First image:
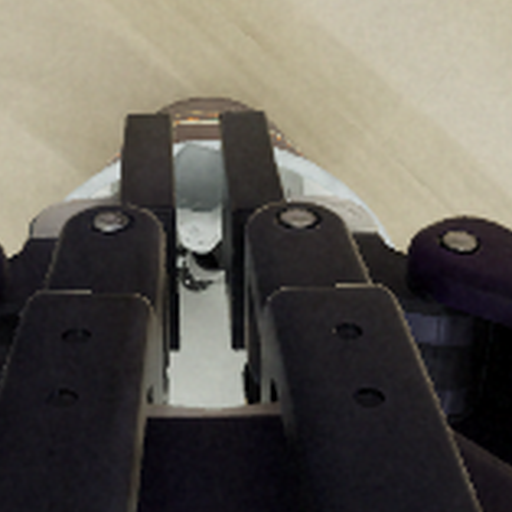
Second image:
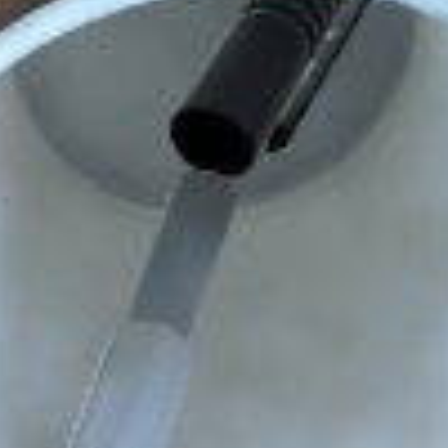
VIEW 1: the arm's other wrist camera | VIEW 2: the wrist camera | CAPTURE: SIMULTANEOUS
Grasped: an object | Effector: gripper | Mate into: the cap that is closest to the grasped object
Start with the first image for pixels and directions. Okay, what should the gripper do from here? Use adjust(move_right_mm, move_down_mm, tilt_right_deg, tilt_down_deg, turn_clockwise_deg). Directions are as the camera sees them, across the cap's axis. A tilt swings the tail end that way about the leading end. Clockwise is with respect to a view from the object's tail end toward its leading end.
adjust(3.9, 2.8, 6, -7, 0)

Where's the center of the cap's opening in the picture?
(214, 249)

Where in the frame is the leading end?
(201, 235)

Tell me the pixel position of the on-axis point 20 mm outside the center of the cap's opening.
(223, 235)

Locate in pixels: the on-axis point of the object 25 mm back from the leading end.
(200, 227)

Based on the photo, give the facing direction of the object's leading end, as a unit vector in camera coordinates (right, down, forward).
[0.03, 0.14, 0.99]

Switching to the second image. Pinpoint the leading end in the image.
(205, 195)

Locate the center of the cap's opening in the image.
(211, 143)

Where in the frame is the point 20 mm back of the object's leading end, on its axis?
(164, 308)

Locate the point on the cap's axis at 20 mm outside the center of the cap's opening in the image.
(146, 251)

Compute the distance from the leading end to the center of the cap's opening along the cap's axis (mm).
4.5

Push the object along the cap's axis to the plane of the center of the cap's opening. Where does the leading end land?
(219, 171)

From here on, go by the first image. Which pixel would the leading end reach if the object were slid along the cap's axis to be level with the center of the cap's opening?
(199, 239)

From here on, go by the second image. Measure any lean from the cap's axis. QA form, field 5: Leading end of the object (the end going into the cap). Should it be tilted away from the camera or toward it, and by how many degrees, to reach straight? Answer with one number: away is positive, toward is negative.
-4°

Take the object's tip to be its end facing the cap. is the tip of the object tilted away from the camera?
yes
